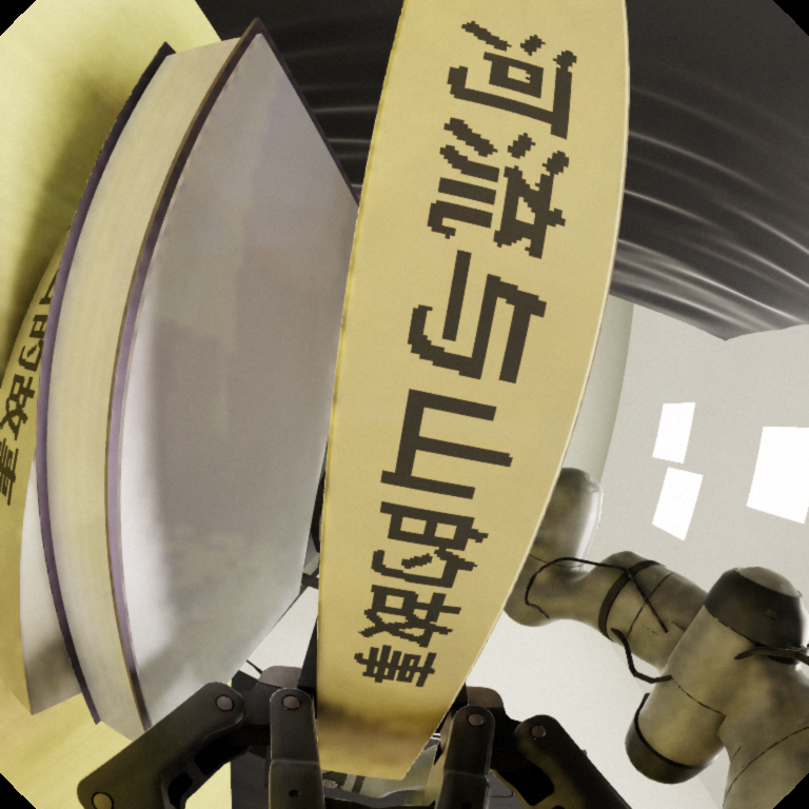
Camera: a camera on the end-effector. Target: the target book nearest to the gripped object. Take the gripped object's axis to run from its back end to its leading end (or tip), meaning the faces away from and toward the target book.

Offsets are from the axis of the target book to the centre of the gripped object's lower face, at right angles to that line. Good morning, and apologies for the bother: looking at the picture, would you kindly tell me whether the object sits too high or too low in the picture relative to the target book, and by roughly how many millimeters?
Too high, by 19.0 mm
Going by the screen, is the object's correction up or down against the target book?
The correction is down on the screen.
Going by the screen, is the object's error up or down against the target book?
The error is up on the screen.
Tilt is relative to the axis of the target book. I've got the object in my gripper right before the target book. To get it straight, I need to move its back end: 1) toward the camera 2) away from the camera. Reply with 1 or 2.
1
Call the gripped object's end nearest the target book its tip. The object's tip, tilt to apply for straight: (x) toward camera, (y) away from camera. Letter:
y
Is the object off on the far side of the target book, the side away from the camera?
Yes
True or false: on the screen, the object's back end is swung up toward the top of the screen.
True
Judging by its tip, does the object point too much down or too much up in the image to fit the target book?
down
